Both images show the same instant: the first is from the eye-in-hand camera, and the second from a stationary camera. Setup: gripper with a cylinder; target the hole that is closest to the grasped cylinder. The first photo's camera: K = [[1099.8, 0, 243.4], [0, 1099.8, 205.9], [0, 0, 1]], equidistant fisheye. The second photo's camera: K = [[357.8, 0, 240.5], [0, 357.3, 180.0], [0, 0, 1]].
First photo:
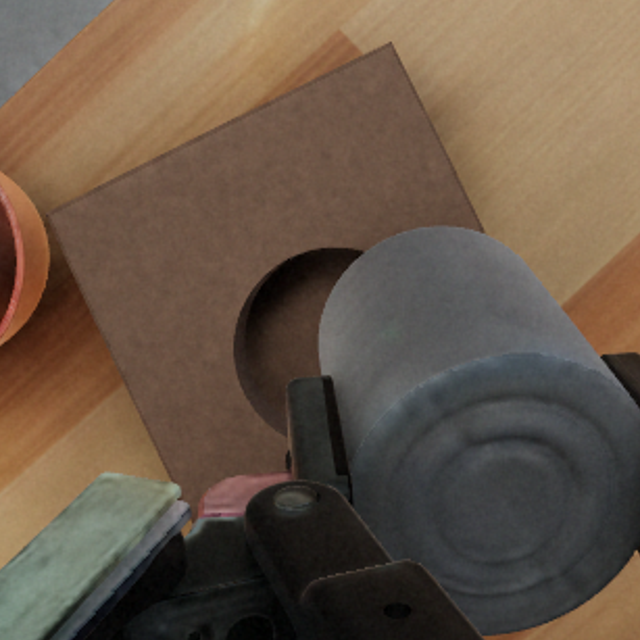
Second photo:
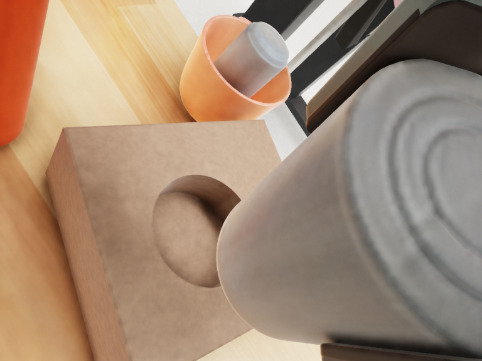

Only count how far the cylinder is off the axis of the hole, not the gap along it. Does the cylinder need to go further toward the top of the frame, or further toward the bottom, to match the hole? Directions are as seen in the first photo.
Further toward the bottom
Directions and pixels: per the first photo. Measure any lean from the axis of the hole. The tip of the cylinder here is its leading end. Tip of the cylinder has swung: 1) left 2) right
1
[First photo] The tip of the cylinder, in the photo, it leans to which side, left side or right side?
left
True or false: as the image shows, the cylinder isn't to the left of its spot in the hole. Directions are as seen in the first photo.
True
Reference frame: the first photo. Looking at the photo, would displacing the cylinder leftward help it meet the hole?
Yes
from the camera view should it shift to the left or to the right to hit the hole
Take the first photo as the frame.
to the left
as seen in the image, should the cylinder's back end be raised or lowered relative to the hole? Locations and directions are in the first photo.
it should be raised.
